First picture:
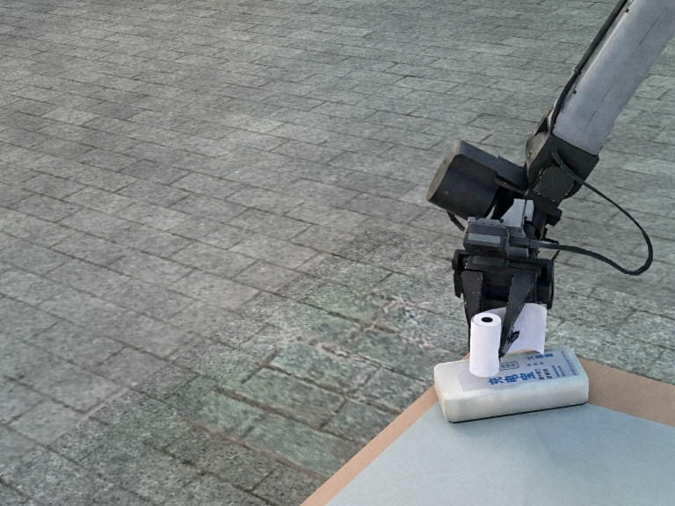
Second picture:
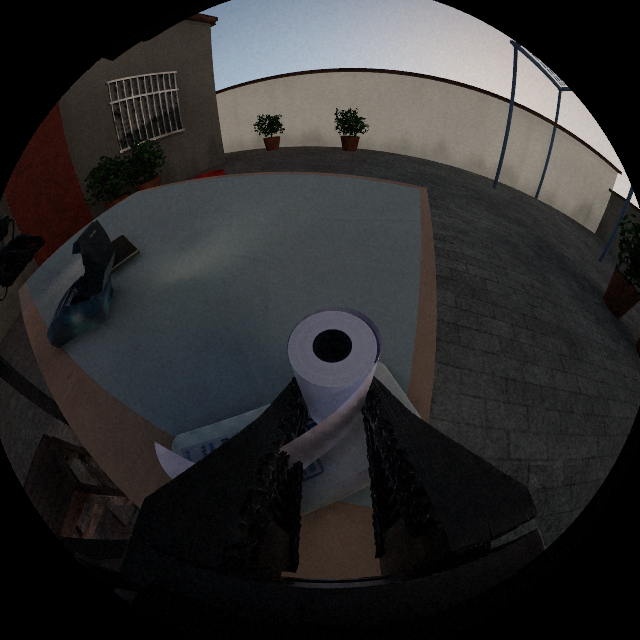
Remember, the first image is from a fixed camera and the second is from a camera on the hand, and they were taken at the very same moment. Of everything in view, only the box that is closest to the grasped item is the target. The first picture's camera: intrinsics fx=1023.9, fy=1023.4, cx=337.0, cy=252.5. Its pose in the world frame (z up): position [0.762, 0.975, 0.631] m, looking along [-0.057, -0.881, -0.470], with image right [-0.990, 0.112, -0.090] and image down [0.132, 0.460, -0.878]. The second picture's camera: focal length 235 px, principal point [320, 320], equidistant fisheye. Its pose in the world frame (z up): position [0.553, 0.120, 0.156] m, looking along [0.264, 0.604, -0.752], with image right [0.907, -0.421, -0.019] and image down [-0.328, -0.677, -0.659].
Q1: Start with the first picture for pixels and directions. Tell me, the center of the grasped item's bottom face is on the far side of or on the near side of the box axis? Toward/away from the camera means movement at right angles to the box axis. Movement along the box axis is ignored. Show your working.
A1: Lower end at [504, 361], box at [509, 371]
Gap along the axis ≈ 13.7 mm
Pushed straight on, it lands at [504, 372]
Its miss has a component of 1.3 px to the near side
Scale that way ≈ 0.58 px/mm
Offset = 1.3 / 0.58 = 2.2 mm
So: near side

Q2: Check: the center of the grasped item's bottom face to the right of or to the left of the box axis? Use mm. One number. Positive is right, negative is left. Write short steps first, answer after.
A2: Lower end at [504, 361], box at [509, 371]
Gap along the axis ≈ 13.7 mm
Pushed straight on, it lands at [504, 372]
Its miss has a component of 5.3 px left
Scale that way ≈ 1.01 px/mm
Offset = 5.3 / 1.01 = 5.2 mm
So: -5.2

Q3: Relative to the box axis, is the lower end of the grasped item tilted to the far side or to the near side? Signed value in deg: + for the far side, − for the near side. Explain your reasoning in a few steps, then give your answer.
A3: If it were straight, the grasped item would be seen about 55° from end-on
It's seen about 58° from end-on
Its rear end leans 58 - 55 = 3° to the far side, so its lower end points to the near side
So: -3
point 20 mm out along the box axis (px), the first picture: [509, 354]
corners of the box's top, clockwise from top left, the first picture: [433, 363], [569, 344], [589, 379], [446, 400]
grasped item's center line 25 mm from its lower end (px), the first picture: [505, 339]
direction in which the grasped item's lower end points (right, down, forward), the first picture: [0.03, 0.90, 0.44]
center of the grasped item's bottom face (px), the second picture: [302, 441]
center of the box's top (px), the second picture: [295, 452]
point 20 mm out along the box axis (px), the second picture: [290, 445]
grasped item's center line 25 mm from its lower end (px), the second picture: [293, 431]
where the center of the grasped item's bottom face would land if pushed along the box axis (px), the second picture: [304, 446]

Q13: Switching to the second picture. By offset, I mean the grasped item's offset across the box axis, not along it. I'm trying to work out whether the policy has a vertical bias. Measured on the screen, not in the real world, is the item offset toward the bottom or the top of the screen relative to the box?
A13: Top

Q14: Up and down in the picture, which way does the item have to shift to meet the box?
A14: Down
